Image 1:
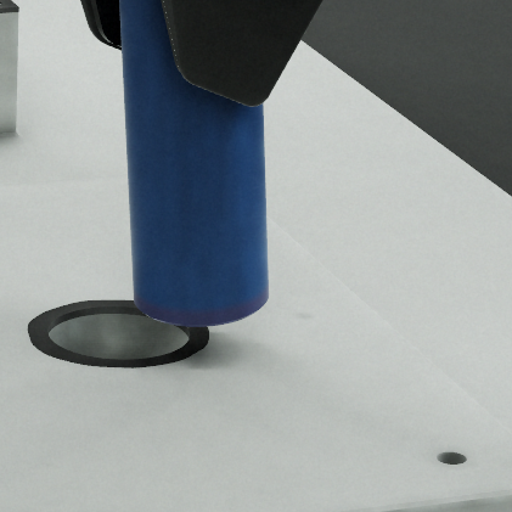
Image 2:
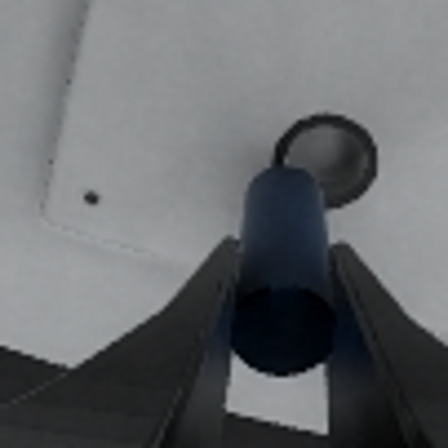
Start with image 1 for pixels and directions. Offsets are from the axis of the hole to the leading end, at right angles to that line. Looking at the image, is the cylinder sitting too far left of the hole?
No

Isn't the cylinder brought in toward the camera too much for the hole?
Yes

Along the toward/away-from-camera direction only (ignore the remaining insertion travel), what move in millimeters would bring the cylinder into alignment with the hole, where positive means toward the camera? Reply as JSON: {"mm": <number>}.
{"mm": -3.1}

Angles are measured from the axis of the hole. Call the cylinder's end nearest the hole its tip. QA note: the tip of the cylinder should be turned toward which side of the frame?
Left

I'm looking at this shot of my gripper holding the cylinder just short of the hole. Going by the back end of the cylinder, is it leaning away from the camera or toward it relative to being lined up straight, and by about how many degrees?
Toward the camera, 3°
